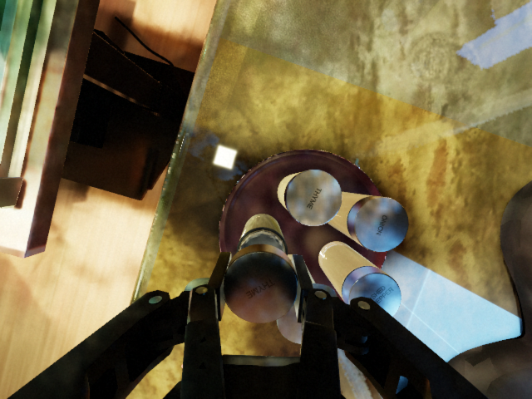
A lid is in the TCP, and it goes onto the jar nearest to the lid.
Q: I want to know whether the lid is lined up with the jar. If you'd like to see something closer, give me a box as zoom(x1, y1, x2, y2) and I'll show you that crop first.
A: zoom(210, 220, 320, 330)
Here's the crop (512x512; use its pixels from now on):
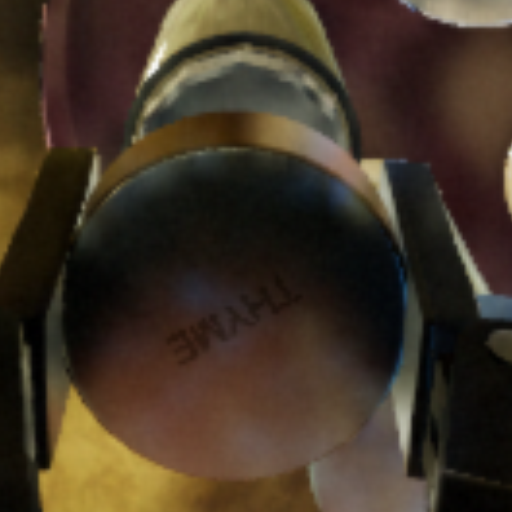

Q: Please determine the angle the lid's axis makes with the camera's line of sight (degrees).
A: 26 deg

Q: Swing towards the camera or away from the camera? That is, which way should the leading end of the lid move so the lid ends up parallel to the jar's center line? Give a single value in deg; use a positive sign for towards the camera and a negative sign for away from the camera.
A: -1

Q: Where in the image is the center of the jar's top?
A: [242, 172]

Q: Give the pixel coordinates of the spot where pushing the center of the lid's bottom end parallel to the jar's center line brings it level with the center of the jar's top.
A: [236, 172]

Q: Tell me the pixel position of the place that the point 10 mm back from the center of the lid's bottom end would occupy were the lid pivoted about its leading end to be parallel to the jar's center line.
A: [234, 304]

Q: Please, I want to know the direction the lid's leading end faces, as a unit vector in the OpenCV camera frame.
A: [0.00, -0.10, 0.99]

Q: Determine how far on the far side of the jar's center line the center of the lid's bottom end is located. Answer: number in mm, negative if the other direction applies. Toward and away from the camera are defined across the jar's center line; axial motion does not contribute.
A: -0.1

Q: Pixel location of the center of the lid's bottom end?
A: [235, 267]
